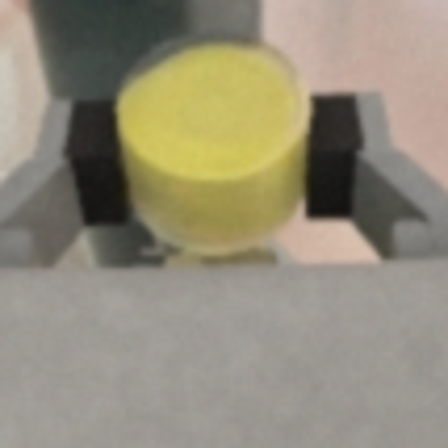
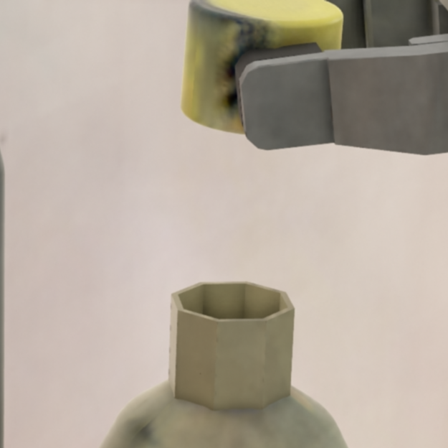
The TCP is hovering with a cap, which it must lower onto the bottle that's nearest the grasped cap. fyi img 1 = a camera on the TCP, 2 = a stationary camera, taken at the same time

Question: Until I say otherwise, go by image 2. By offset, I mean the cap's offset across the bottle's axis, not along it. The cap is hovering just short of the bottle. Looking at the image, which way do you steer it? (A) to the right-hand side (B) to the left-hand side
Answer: B
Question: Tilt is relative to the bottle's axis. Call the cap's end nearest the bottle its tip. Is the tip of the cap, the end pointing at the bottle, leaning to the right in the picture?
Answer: No
